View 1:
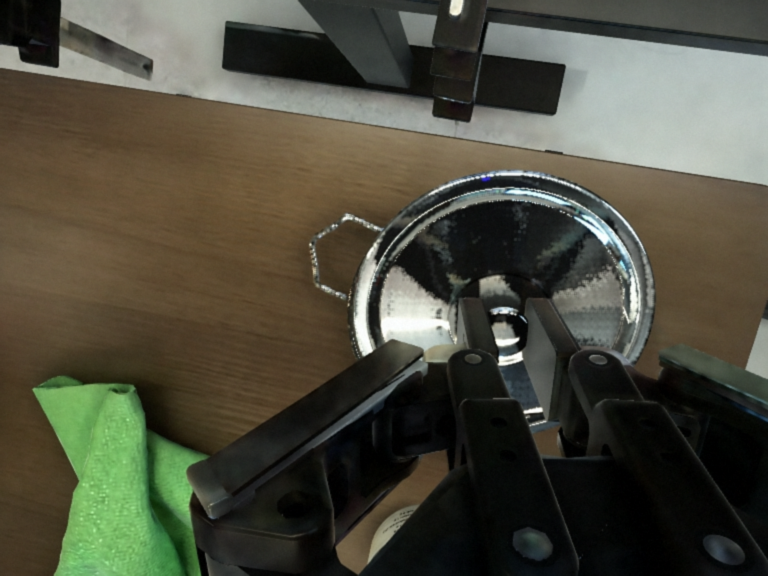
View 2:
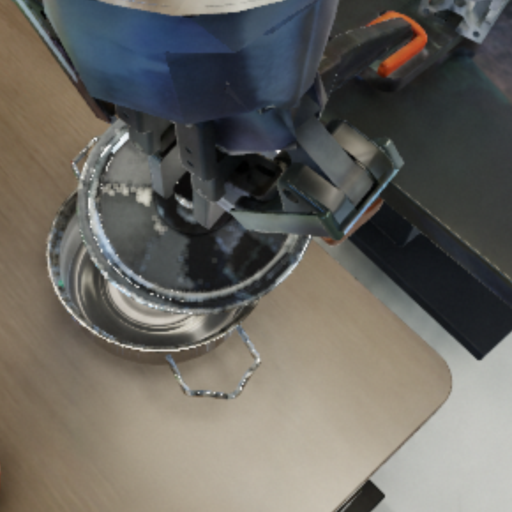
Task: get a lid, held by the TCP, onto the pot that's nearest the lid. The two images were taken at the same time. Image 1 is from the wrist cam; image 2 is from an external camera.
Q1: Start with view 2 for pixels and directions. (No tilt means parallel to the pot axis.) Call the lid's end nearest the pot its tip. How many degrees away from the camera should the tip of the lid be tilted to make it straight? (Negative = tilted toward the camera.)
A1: -12°
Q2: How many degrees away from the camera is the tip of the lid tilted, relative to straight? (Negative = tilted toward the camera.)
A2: 12°
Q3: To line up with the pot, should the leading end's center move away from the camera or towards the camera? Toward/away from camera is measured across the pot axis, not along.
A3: Towards
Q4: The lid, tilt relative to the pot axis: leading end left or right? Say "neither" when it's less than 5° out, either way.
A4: Right
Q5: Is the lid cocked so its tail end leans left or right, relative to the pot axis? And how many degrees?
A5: 6° left
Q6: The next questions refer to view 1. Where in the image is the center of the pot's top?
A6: (465, 320)
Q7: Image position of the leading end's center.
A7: (498, 316)
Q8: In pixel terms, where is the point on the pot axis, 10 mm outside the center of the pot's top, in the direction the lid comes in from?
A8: (466, 327)
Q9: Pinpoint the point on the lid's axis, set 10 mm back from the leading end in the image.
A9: (502, 330)
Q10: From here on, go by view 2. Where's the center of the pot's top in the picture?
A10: (159, 248)
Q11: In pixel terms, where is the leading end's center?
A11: (197, 198)
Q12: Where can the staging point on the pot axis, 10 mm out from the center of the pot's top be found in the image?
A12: (160, 236)
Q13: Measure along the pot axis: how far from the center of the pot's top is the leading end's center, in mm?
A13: 36.3 mm
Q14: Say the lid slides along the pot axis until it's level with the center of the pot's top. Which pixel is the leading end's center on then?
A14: (191, 244)
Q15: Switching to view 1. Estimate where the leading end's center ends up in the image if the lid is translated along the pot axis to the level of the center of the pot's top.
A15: (490, 295)
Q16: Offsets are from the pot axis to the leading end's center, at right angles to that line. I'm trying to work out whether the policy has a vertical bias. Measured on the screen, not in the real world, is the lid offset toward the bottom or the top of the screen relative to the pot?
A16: Top
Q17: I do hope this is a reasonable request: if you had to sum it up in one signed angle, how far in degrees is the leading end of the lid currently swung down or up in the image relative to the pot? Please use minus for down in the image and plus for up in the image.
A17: +13°
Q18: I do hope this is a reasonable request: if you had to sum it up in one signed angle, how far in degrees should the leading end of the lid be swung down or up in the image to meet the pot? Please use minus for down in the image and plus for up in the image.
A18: -13°
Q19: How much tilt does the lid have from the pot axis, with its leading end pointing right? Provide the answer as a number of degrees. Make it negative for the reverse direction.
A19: -2
